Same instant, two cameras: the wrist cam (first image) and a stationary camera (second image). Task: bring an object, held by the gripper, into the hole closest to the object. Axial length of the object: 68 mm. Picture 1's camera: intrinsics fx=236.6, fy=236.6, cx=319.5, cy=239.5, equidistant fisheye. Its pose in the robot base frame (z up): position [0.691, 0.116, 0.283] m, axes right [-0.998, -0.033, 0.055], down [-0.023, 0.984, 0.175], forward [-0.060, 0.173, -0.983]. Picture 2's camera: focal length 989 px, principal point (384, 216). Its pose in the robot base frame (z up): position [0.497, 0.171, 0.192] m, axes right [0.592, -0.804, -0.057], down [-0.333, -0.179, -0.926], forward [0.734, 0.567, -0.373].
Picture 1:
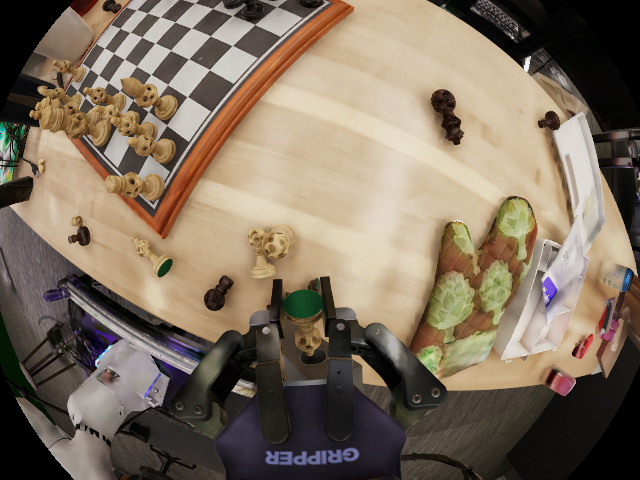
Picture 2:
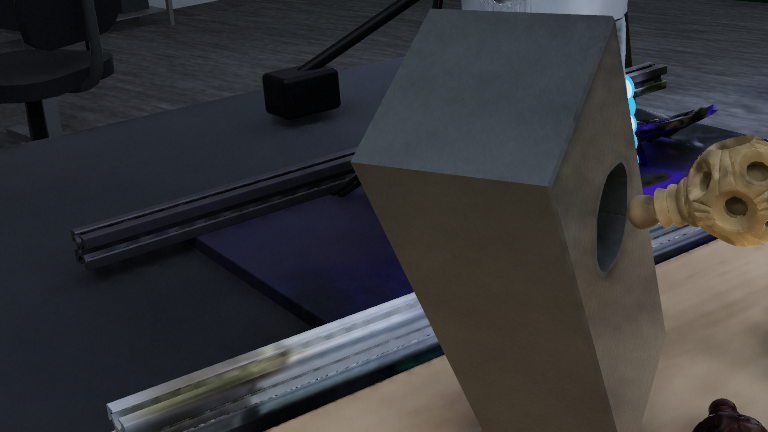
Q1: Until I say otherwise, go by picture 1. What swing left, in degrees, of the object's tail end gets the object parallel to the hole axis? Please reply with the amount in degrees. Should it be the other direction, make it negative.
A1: +0.5
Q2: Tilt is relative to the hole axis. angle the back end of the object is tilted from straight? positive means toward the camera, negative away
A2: +21.2°
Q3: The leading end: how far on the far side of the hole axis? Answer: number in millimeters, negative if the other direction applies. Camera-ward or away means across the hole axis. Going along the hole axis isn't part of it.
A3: +0.4
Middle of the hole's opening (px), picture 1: (313, 356)
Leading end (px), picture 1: (309, 354)
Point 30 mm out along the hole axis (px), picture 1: (308, 328)
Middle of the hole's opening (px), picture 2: (612, 217)
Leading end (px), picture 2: (628, 215)
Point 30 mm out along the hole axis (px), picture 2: (758, 236)
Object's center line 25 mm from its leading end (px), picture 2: (743, 190)
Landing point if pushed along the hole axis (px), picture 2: (616, 213)
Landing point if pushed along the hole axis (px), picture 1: (310, 356)
